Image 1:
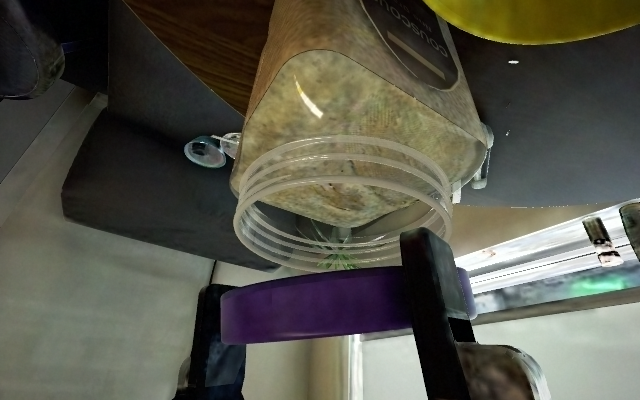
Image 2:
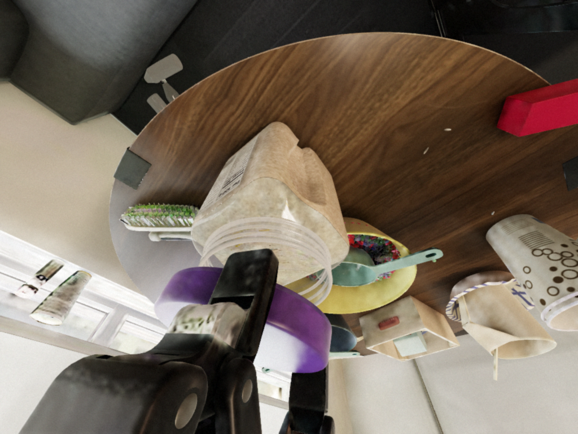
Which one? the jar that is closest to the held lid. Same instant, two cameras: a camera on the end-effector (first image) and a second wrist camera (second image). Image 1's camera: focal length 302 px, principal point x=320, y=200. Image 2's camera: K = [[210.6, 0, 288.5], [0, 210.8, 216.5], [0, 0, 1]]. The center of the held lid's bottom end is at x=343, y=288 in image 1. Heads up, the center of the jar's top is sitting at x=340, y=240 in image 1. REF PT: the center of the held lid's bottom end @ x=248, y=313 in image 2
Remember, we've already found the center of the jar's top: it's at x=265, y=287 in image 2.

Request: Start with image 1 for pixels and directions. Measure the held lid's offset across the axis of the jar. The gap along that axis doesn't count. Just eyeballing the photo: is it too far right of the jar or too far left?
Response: It's too far right.
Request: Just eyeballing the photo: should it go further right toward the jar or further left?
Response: It should go further left.
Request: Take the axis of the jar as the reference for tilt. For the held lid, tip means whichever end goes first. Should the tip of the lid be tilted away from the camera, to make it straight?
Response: Yes
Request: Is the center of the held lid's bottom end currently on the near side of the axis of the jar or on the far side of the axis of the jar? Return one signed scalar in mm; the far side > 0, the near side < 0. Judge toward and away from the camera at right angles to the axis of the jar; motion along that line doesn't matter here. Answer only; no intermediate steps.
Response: +7.5
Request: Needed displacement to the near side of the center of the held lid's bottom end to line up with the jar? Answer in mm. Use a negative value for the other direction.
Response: +7.5
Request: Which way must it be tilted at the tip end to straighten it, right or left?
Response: right
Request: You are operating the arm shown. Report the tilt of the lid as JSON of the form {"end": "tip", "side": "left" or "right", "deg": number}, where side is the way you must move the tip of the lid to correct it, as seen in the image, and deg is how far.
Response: {"end": "tip", "side": "right", "deg": 7}
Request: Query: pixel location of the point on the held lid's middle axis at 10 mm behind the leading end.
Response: x=346, y=314
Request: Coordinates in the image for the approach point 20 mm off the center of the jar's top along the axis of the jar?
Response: x=339, y=288
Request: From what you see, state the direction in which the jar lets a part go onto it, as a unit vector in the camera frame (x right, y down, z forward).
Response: [0.05, -0.84, 0.53]
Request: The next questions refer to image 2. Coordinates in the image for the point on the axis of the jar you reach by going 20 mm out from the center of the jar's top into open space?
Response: x=261, y=318
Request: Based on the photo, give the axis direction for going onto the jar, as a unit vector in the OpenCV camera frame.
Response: [0.02, -0.64, 0.77]
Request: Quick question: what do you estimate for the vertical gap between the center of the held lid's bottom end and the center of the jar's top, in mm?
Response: 17.6
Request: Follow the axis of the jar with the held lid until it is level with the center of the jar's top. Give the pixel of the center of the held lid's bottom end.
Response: x=253, y=286
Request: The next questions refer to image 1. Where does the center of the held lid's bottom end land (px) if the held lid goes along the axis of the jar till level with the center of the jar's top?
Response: x=343, y=248
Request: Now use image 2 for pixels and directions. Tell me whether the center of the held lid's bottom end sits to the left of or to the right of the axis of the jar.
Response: left
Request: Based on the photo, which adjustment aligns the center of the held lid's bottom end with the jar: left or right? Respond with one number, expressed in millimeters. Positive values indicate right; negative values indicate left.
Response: +7.6
